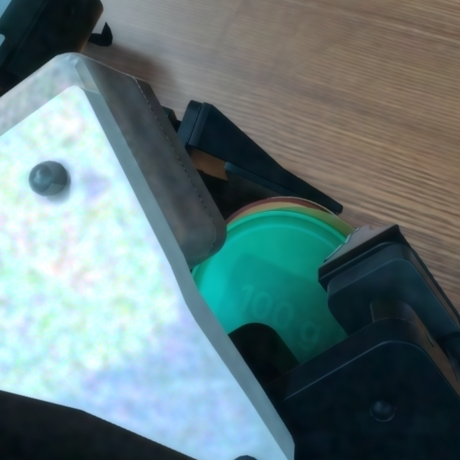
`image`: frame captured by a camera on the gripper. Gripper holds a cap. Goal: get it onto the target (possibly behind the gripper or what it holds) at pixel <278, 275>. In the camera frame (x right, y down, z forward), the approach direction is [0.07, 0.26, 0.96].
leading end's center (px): [295, 303]
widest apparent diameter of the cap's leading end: 199 px
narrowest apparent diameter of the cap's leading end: 182 px
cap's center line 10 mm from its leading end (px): [287, 308]
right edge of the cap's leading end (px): [391, 307]
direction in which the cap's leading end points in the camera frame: [0.27, 0.10, 0.96]
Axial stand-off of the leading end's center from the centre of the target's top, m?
Can't tell exactly from nearly end-on: about 0.0000 to 0.0190 m. A side view would help.
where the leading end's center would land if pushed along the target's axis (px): [296, 302]
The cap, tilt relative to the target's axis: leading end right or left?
right
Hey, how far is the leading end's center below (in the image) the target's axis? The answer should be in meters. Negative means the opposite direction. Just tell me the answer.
+0.0094
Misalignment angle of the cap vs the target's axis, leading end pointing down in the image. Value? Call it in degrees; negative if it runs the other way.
-9
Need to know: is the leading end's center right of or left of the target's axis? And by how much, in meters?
0.0068 m right
